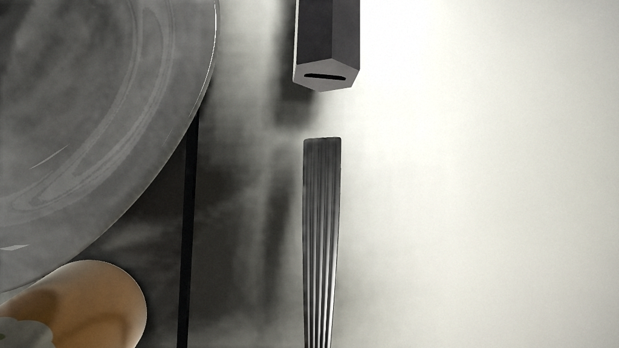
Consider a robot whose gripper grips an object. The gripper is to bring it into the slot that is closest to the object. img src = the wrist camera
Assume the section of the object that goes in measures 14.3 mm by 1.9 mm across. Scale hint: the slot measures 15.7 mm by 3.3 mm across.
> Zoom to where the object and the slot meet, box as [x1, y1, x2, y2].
[190, 60, 420, 290]
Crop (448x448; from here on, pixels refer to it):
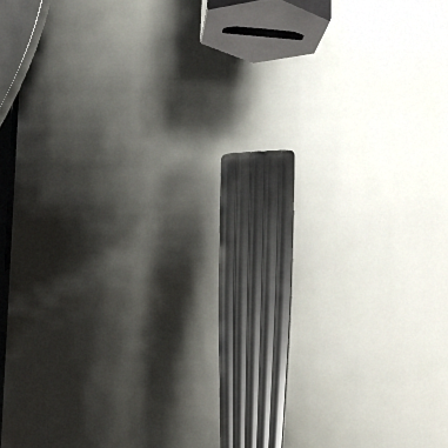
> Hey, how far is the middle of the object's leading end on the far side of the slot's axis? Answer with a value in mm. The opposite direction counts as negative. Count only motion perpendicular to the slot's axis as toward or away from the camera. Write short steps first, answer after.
Leading end at (257, 151), slot at (263, 32)
Gap along the axis ≈ 21.7 mm
Pushed straight in, it lands at (260, 48)
Its miss has a component of 15.8 px to the far side
Scale that way ≈ 2.46 px/mm
Offset = 15.8 / 2.46 = 6.4 mm
=> 6.4
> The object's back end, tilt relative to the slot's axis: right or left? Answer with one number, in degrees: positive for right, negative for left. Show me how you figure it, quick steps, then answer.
Leading end at (257, 151)
30 mm back along its center line: (254, 305)
If it were straight, that would be at (254, 307)
The difference has a component of 0.8 px right
At about 5.54 px/mm, that's 0.8 / 5.54 = 0.1 mm
Its back end leans asin(0.1 / 30) = 0° that way
=> 0
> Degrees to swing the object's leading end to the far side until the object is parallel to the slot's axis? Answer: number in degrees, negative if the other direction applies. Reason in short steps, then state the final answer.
Leading end at (257, 151)
30 mm back along its center line: (254, 305)
If it were straight, that would be at (254, 307)
The difference has a component of 1.3 px to the near side
At about 0.98 px/mm, that's 1.3 / 0.98 = 1.3 mm
Its back end leans asin(1.3 / 30) = 2° that way, so its leading end points to the far side
=> -2
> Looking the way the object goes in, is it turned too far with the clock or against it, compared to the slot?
Against it
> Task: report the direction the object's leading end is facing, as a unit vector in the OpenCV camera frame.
[0.03, -0.95, 0.31]
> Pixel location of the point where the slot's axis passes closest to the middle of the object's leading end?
(261, 139)
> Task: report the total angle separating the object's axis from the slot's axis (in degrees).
2°
